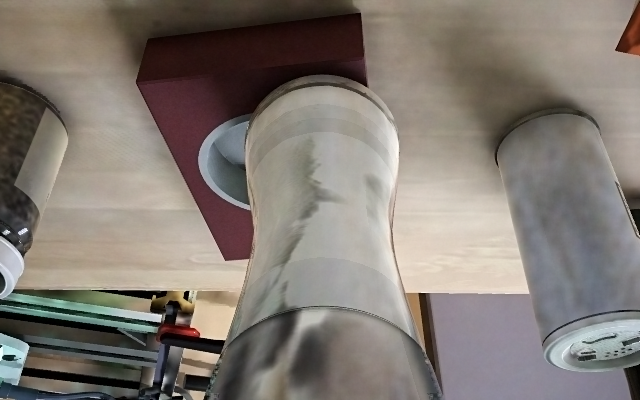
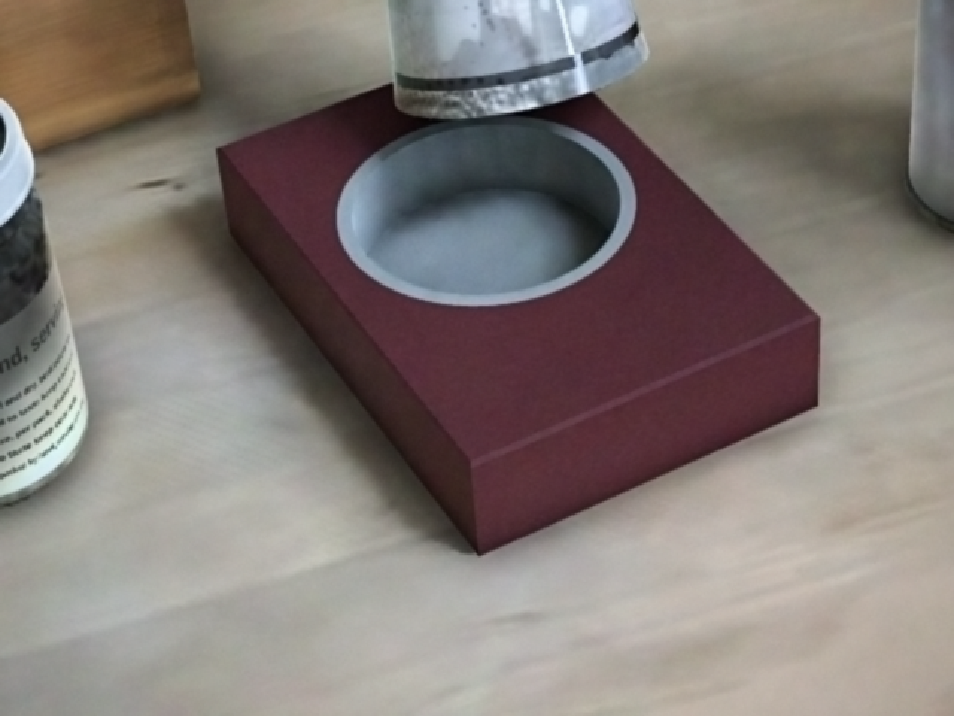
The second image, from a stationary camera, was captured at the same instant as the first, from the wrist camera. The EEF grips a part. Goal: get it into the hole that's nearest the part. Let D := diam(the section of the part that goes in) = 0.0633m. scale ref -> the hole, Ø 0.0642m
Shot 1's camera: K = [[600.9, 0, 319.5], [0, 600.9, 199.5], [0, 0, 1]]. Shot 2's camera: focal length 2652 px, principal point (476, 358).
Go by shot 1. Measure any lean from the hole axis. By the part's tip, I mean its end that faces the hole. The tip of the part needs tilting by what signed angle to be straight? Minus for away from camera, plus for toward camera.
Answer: +23°
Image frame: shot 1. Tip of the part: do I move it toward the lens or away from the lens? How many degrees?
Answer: Toward the lens, 23°
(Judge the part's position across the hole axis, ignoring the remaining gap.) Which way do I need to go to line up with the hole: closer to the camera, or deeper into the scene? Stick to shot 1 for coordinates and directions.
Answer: Deeper into the scene.
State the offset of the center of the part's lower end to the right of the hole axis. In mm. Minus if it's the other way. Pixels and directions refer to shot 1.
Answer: 19
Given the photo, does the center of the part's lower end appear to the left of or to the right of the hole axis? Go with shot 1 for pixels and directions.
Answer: Right
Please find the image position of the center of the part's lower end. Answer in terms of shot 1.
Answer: (322, 149)
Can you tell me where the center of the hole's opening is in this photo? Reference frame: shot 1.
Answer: (277, 168)
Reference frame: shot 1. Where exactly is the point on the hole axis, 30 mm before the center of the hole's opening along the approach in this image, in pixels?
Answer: (274, 221)
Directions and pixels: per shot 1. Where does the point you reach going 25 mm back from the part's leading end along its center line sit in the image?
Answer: (322, 176)
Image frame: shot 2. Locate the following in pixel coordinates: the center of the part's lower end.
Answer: (521, 78)
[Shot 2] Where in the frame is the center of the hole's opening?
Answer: (486, 206)
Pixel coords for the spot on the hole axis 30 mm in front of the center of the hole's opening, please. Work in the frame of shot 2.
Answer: (477, 106)
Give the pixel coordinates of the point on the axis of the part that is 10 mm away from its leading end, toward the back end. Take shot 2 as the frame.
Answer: (513, 38)
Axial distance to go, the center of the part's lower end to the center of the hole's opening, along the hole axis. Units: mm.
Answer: 13 mm
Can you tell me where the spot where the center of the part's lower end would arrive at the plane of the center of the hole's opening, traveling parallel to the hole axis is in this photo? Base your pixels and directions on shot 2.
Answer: (524, 121)
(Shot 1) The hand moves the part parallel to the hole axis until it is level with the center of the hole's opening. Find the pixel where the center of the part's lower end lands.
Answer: (322, 126)
